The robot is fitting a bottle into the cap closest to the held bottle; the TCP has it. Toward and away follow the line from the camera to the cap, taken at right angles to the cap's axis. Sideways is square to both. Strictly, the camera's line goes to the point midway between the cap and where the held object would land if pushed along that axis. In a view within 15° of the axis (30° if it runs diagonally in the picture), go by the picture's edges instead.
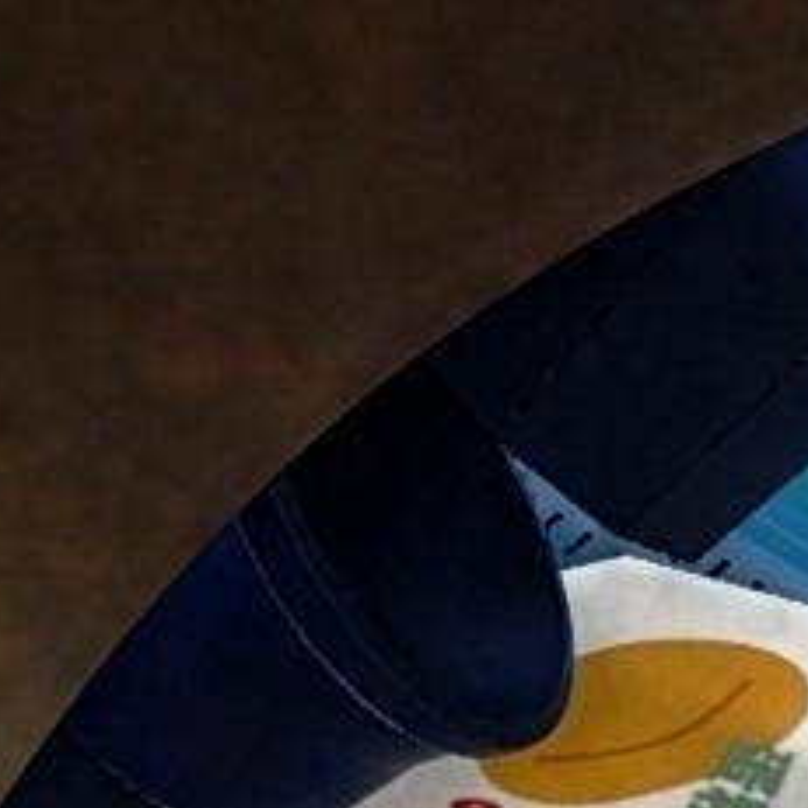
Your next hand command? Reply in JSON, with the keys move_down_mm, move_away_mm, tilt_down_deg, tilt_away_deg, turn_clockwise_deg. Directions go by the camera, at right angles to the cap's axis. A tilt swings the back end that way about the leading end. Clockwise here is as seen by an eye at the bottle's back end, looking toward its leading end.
{"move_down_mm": 6.2, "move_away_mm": 0.4, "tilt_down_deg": 17, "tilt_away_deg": 2, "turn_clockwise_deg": 0}

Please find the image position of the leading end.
x=549, y=368

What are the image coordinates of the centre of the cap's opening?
x=448, y=514

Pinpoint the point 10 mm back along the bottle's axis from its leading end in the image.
x=634, y=266

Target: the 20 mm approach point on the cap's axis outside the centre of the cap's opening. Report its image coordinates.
x=631, y=410

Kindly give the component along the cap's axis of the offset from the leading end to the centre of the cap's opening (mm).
15 mm

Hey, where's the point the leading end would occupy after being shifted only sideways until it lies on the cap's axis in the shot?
x=585, y=437

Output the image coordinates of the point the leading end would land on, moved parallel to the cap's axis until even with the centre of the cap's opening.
x=411, y=455
